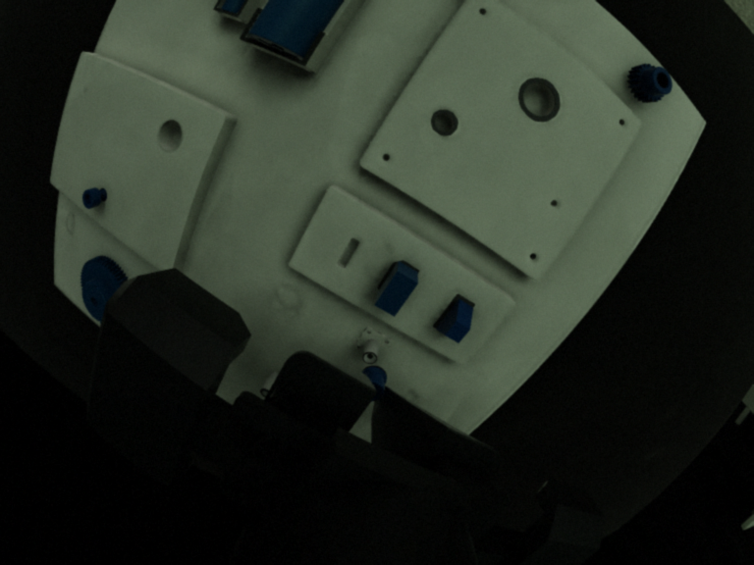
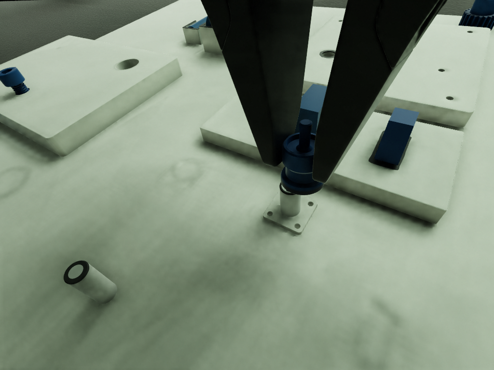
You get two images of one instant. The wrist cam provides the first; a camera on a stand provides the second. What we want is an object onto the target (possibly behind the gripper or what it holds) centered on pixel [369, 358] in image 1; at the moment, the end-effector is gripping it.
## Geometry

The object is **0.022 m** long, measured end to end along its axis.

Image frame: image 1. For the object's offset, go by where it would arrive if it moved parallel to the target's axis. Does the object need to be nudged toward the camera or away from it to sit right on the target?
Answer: Toward it
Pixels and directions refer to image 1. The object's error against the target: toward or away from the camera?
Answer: Away
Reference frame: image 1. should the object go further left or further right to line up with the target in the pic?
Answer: further left
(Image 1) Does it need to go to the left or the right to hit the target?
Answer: left
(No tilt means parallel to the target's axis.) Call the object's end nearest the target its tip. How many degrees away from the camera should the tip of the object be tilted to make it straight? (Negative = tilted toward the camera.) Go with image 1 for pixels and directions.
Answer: -6.1°
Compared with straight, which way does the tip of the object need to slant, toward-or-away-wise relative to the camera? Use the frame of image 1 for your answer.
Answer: Toward the camera
